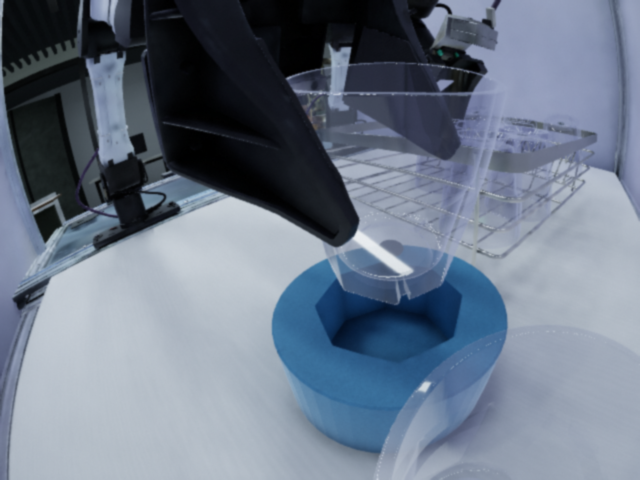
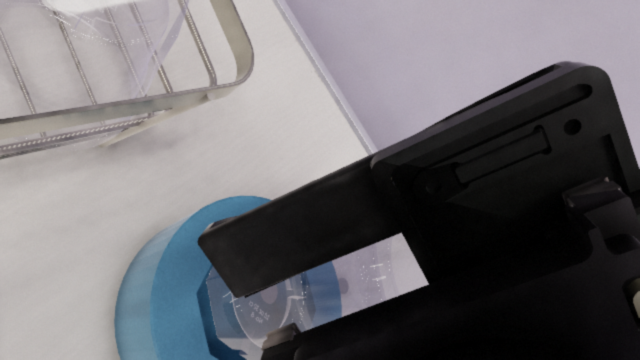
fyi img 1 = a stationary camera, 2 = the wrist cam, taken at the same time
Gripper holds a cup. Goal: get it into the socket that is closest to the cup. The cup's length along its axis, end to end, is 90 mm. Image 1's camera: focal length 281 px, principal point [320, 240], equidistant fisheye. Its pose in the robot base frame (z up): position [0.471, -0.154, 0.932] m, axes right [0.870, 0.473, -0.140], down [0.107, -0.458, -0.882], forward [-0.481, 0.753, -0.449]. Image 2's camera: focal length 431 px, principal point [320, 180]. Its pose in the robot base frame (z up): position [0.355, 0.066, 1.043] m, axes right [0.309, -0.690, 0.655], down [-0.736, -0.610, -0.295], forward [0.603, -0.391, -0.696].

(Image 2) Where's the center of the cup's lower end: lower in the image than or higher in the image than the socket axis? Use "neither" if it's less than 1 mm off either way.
Higher
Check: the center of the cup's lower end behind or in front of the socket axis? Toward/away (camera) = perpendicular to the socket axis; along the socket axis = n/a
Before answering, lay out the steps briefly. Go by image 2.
Image 2: leading end at [256, 292], socket at [261, 302]
Image 1: leading end at [388, 254], socket at [389, 302]
Let g be the gap along the axis, d the offset away from image 2's camera, and s the offset downward in image 2
s ≈ -5.4 mm
In image 2 it looks -1.9 mm out along the axis: 0.56 g + 0.83 d + 0.02 s = -1.9
In image 1 it looks 25.1 mm out along the axis: 0.76 g - 0.61 d - 0.23 s = 25.1
Solving: g = 19.2 mm, d = -15.1 mm
Final answer: In front
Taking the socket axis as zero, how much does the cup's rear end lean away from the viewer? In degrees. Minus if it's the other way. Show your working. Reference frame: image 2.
Leading end at [256, 292]
50 mm back along its center line: [340, 279]
If it were straight, that would be at [322, 279]
The difference has a component of 19.7 px away from the viewer
At about 1.68 px/mm, that's 19.7 / 1.68 = 11.7 mm
Its rear end leans asin(11.7 / 50) = 14° that way, so its leading end points toward the viewer
Final answer: 14
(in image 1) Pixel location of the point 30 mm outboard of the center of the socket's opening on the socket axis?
[389, 251]
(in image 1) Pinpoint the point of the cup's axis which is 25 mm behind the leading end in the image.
[390, 215]
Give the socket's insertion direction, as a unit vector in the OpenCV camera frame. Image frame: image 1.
[0.14, 0.88, 0.45]
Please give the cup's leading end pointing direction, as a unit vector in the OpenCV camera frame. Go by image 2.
[-0.81, 0.26, 0.52]
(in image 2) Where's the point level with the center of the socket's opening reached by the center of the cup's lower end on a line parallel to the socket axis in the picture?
[237, 296]
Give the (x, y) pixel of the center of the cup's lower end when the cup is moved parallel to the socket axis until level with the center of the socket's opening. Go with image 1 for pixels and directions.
[389, 283]
